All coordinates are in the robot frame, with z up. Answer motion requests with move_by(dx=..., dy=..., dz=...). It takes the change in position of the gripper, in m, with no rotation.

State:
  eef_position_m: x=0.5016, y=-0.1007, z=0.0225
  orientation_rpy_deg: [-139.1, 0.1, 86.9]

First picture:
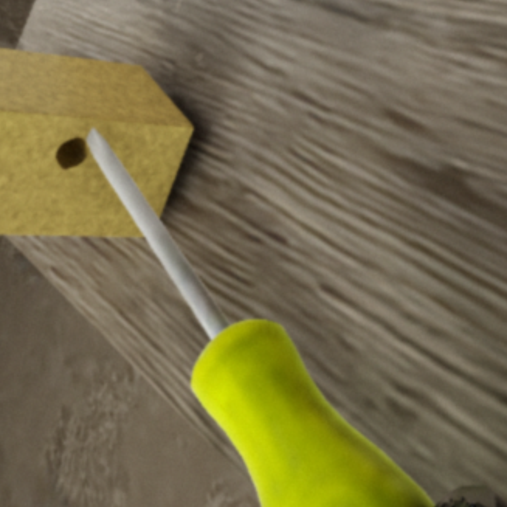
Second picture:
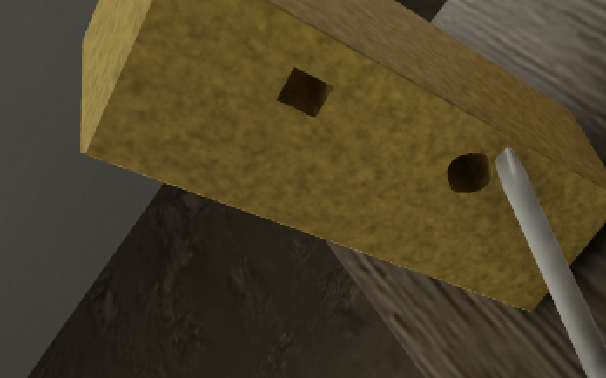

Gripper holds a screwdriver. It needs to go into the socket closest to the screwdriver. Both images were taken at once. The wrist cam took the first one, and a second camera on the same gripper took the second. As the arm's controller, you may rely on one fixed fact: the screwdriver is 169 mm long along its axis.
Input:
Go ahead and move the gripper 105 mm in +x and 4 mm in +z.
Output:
move_by(dx=0.1050, dy=0.0000, dz=0.0040)
